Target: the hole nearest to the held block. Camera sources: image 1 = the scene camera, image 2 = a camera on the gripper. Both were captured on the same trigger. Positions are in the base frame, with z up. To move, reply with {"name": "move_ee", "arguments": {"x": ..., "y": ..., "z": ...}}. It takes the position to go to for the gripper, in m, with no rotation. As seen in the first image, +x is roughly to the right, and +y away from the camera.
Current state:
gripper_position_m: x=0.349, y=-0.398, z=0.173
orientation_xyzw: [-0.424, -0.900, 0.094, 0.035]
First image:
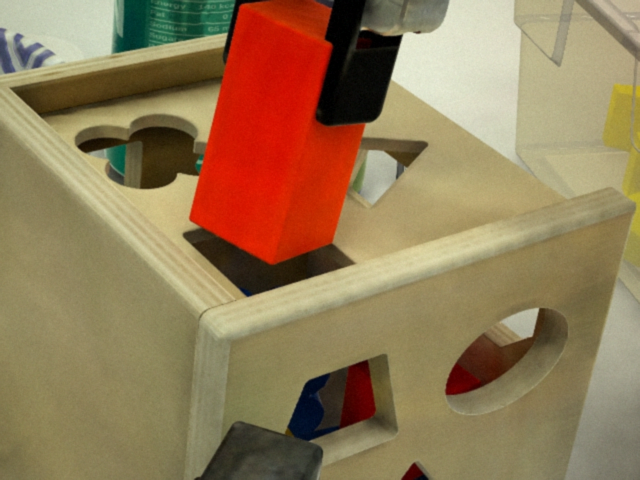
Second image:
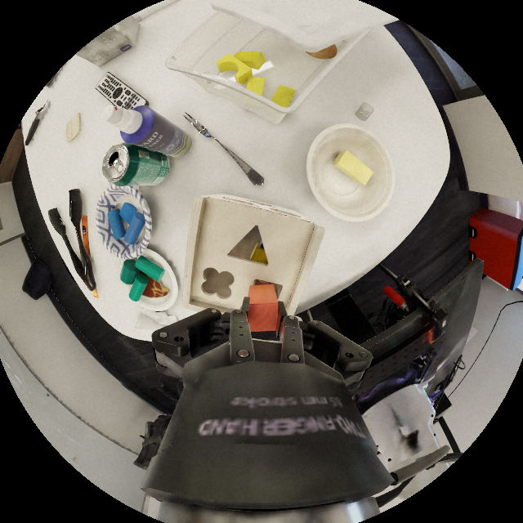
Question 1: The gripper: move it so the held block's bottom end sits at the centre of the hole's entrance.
{"name": "move_ee", "arguments": {"x": 0.352, "y": -0.400, "z": 0.169}}
